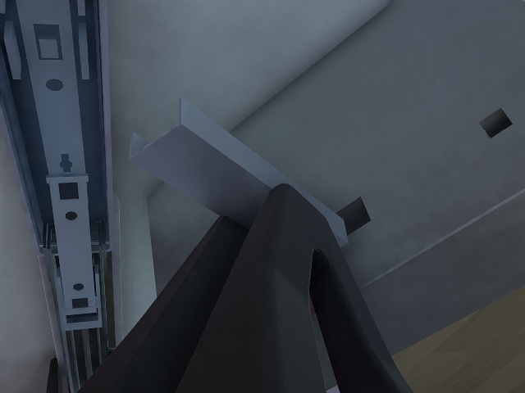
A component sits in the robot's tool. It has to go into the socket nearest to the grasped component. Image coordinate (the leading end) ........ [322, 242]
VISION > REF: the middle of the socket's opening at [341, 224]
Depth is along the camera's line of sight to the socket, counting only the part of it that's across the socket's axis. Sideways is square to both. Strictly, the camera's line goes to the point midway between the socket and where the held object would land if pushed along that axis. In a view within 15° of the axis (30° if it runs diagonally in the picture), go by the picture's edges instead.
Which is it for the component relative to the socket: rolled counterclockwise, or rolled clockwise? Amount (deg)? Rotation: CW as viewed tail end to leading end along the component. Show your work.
Across its leading end, its midline runs from [299, 254] to [346, 231]
Matched to the socket, that would run from [300, 257] to [345, 228]
So it's rolled about 8° clockwise
=> Clockwise, 8 degrees
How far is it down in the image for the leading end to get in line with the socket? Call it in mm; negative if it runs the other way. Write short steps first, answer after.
Leading end at [322, 242], socket at [341, 224]
Gap along the axis ≈ 4.3 mm
Pushed straight in, it lands at [332, 249]
Its miss has a component of 26.1 px down in the image
Scale that way ≈ 4.3 px/mm
Offset = 26.1 / 4.3 = 6.1 mm
=> -6.1
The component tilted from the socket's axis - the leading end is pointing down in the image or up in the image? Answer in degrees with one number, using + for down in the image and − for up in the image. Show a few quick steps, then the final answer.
Leading end at [322, 242]
50 mm back along its center line: [159, 131]
If it were straight, that would be at [159, 136]
The difference has a component of 3.7 px up in the image
At about 5.81 px/mm, that's 3.7 / 5.81 = 0.6 mm
Its tail end leans asin(0.6 / 50) = 1° that way, so its leading end points down in the image
=> +1
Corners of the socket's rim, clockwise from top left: [314, 227], [360, 196], [371, 220], [322, 251]
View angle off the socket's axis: 41 degrees
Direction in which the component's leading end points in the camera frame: [0.63, 0.44, 0.64]
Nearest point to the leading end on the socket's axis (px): [331, 216]
